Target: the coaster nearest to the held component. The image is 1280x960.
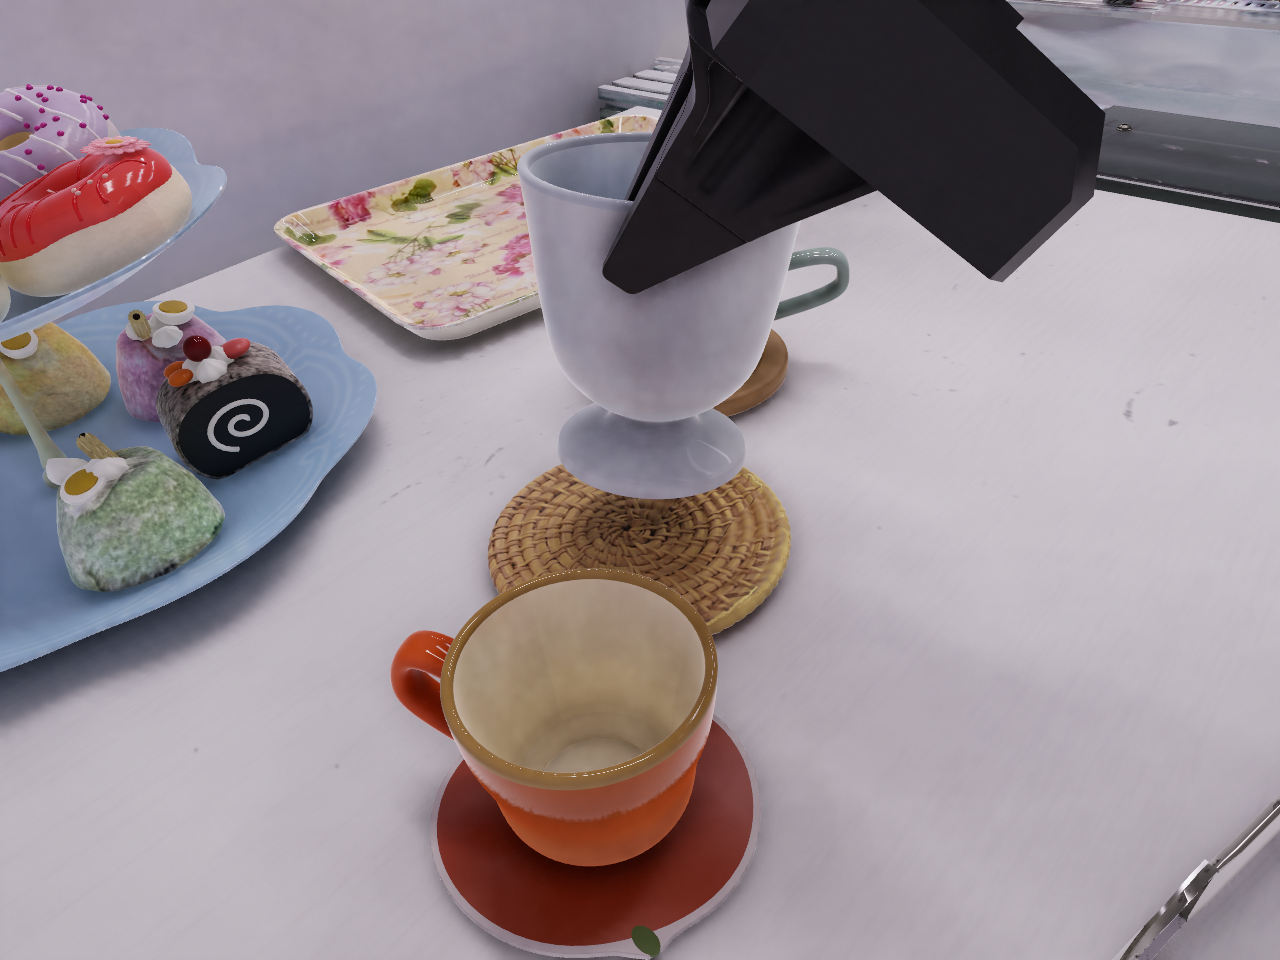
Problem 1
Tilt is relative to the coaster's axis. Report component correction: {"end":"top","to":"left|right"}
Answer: {"end":"top","to":"left"}

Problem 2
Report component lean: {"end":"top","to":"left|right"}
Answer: {"end":"top","to":"right"}

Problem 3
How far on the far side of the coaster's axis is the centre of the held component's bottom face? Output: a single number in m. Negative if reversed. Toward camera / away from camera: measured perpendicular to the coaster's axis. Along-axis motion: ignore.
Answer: 0.0059

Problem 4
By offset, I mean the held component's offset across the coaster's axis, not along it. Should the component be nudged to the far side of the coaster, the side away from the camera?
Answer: No

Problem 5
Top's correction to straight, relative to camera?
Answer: 5° toward the camera.
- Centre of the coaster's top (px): (638, 528)
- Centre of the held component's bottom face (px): (651, 446)
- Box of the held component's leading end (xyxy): [557, 402, 745, 499]
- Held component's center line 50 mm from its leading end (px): (657, 310)
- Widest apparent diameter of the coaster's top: 300 px
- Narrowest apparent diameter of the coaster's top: 196 px
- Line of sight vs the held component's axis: 60°
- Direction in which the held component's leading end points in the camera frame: [-0.03, 0.84, 0.54]
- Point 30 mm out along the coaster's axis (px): (632, 461)
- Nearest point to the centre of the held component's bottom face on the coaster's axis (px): (631, 458)
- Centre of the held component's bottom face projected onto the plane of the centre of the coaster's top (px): (656, 516)
